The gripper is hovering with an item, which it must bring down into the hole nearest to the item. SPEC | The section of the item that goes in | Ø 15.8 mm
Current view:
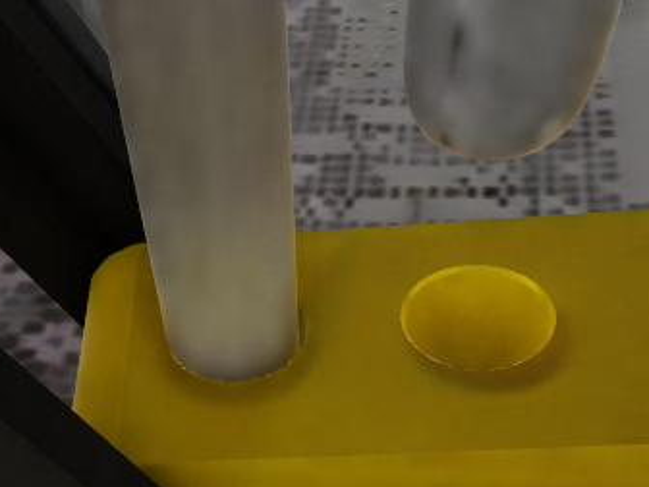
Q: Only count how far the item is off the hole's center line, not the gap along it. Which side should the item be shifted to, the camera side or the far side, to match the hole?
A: The far side, 6 mm.
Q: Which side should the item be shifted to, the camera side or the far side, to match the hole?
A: The far side, 6 mm.
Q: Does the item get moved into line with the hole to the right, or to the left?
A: right
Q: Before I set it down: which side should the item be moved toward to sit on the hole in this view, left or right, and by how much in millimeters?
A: Right, 2 millimeters
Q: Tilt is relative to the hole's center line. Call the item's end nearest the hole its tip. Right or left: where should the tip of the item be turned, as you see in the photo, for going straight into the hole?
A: right
